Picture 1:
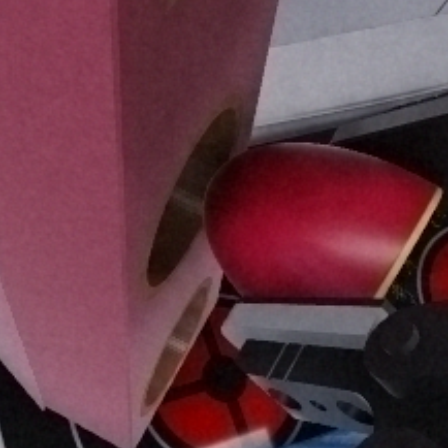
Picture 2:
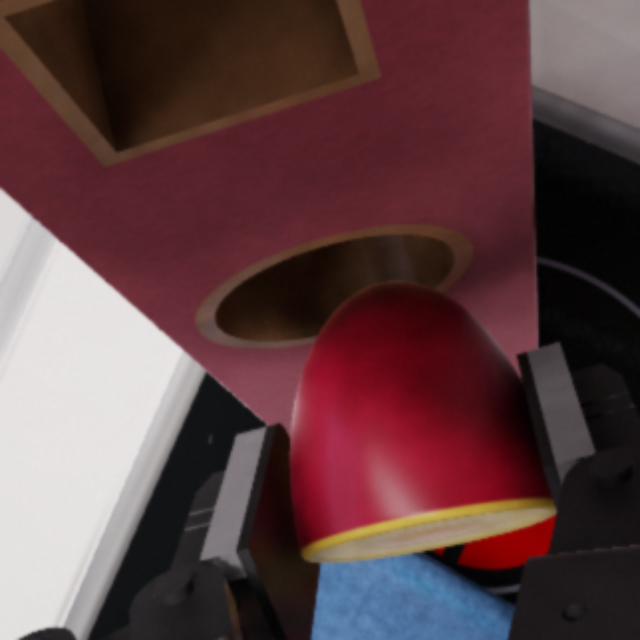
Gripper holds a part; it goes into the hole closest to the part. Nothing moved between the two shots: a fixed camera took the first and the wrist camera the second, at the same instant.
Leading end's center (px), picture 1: (211, 181)
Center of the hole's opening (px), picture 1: (193, 199)
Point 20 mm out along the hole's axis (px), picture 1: (286, 241)
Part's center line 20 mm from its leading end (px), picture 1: (297, 228)
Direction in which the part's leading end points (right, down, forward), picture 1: [-0.82, -0.50, 0.28]
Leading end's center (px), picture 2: (383, 286)
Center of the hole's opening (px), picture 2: (336, 291)
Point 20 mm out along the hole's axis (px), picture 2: (370, 411)
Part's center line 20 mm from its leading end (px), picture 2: (407, 408)
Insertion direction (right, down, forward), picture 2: [-0.27, -0.91, 0.31]
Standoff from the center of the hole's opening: 0.6 mm
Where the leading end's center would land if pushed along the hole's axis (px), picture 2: (382, 282)
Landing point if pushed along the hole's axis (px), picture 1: (208, 180)
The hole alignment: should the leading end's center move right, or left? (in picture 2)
Left
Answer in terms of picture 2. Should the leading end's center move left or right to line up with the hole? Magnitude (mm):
7.3 mm left
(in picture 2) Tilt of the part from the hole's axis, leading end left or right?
Right
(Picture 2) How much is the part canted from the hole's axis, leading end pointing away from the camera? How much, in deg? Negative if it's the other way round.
-1
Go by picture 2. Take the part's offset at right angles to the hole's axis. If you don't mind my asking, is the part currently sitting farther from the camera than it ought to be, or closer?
farther
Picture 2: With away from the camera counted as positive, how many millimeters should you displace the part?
-1.8 mm
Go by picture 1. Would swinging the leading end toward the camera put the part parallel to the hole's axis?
Yes
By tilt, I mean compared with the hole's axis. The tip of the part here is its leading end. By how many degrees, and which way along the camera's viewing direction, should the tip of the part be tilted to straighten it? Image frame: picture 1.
2° toward the camera
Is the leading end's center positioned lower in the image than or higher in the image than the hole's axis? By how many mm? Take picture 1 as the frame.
4.8 mm higher
